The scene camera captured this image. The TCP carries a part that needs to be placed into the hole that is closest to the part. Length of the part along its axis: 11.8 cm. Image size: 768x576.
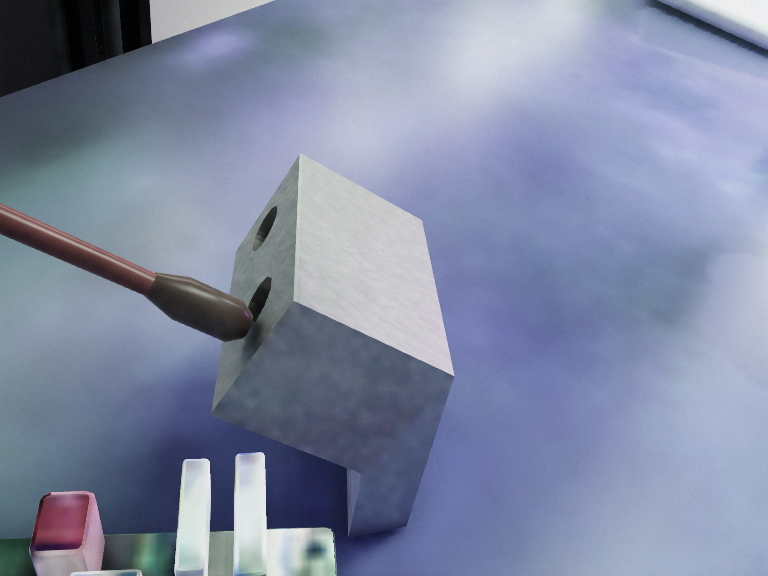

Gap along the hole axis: 1.3 mm
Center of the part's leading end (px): (246, 326)
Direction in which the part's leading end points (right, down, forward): [0.83, 0.41, 0.38]
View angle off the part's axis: 75.3°

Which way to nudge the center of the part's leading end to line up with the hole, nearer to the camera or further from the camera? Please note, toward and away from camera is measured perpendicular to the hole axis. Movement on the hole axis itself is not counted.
Further
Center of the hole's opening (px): (257, 303)
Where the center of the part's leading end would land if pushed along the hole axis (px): (252, 329)

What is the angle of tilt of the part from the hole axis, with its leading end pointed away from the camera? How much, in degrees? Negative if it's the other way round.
0.4

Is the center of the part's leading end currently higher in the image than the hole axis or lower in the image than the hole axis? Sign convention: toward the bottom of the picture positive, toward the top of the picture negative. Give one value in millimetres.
5.1

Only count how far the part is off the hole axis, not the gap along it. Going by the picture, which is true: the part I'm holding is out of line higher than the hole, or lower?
lower
